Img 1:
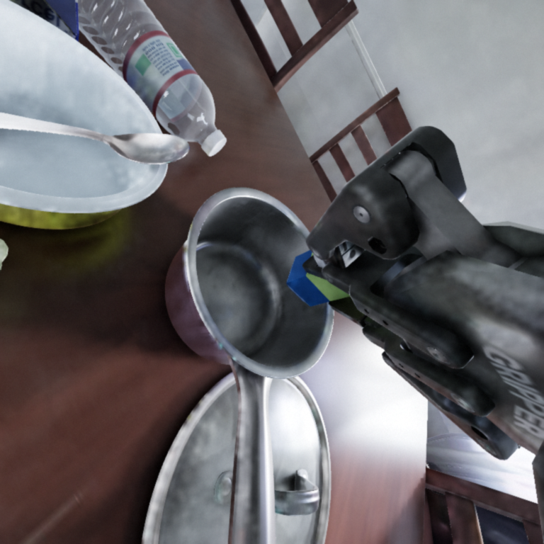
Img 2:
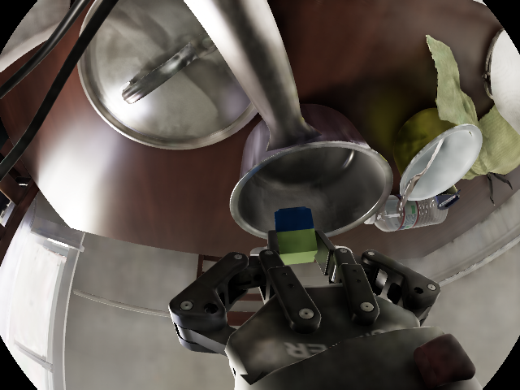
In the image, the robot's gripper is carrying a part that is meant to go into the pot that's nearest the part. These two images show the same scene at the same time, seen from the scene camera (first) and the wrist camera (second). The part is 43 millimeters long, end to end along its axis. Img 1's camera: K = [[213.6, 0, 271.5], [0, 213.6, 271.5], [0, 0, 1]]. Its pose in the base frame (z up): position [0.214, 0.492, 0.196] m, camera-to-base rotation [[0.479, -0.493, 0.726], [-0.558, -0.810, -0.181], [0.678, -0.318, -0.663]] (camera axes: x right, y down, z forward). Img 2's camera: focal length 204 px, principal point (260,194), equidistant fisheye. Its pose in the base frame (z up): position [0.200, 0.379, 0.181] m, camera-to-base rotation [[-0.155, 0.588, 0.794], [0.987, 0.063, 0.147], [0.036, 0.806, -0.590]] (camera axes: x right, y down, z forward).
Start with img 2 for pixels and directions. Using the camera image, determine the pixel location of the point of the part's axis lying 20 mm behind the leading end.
(294,234)

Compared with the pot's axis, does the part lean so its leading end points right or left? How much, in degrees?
1 degree right

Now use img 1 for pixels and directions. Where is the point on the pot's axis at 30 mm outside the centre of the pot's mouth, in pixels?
(307,260)

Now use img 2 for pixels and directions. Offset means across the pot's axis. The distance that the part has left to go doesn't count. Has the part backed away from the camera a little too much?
Yes

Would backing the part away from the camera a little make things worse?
Yes

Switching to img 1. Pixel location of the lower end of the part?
(298,282)

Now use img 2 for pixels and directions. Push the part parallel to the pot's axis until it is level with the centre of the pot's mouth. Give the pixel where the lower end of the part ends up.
(291,212)

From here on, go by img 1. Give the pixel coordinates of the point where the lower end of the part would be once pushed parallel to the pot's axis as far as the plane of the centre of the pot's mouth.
(296,283)

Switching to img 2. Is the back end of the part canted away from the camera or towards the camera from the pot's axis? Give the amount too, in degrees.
0 degrees

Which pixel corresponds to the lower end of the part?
(291,214)

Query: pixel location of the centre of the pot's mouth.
(314,206)

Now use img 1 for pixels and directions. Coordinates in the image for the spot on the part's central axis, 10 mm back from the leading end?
(307,279)

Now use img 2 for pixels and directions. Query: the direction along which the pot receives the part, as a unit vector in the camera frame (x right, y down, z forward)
[-0.04, -0.81, 0.59]

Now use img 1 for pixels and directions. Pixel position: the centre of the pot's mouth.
(278,273)

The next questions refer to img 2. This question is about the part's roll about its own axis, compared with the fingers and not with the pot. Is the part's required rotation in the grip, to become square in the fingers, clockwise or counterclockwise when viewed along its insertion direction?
Clockwise

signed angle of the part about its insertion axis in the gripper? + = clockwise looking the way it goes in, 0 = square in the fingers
-9°
